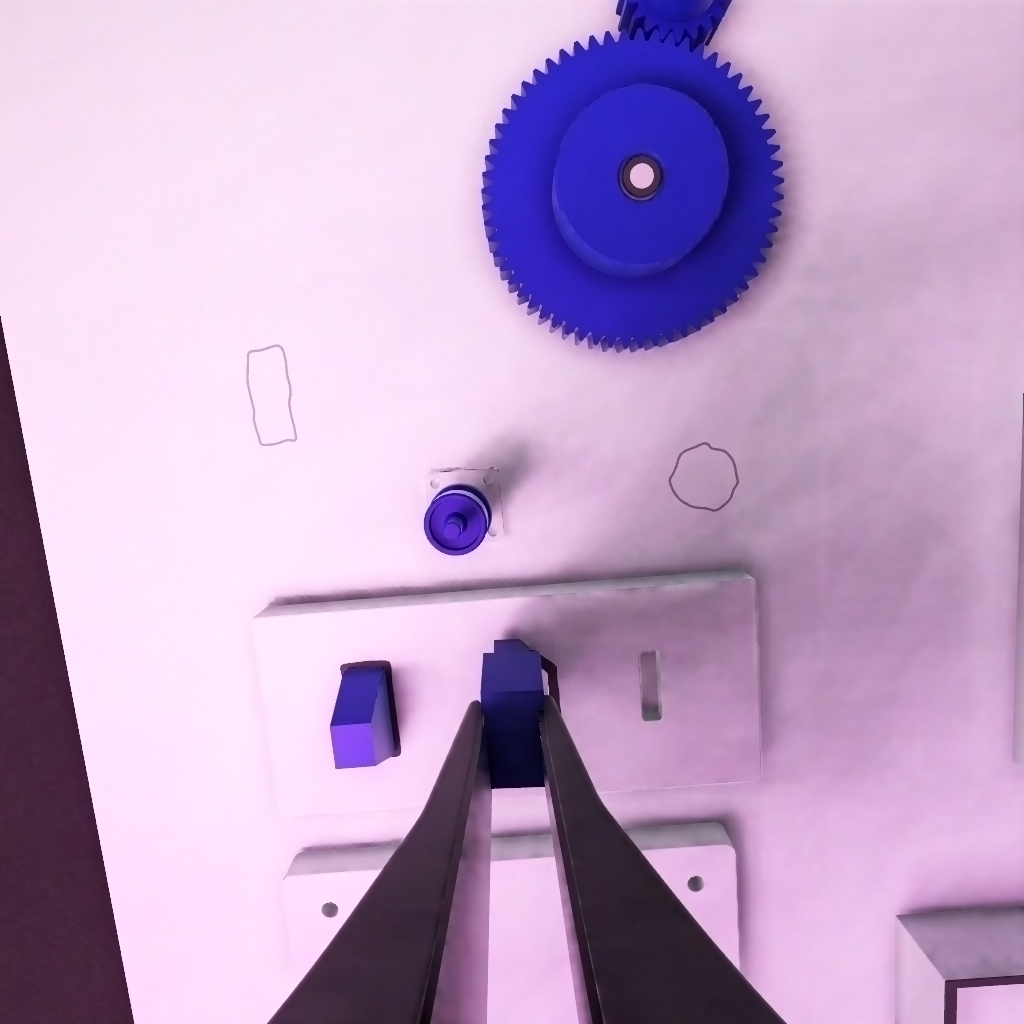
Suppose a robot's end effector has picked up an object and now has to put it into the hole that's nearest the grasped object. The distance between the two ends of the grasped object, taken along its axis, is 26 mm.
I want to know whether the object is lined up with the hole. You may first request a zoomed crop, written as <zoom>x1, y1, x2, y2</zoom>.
<zoom>400, 540, 610, 750</zoom>
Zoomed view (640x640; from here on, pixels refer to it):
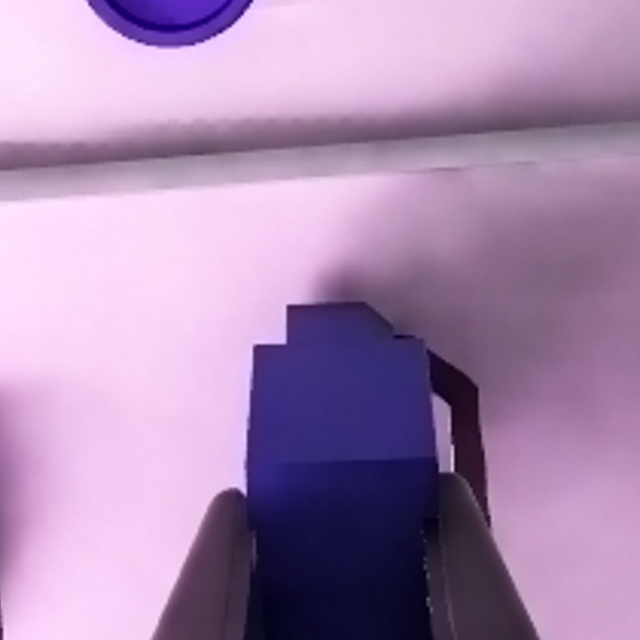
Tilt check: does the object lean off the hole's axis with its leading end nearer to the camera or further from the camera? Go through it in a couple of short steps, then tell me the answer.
Leading end at (343, 403)
20 mm back along its center line: (346, 553)
If it were straight, that would be at (342, 522)
The difference has a component of 32.5 px further from the camera
At about 14.44 px/mm, that's 32.5 / 14.44 = 2.3 mm
Its back end leans asin(2.3 / 20) = 7° that way, so its leading end points nearer to the camera
=> Nearer
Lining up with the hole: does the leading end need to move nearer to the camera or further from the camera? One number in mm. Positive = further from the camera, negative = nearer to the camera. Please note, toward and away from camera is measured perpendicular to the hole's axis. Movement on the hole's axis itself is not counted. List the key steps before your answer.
Leading end at (343, 403), hole at (392, 480)
Gap along the axis ≈ 2.1 mm
Pushed straight in, it lands at (343, 392)
Its miss has a component of 89.0 px nearer to the camera
Scale that way ≈ 12.46 px/mm
Offset = 89.0 / 12.46 = 7.1 mm
=> +7.1
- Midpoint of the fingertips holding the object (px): (331, 512)
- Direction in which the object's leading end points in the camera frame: [-0.01, -0.26, 0.97]
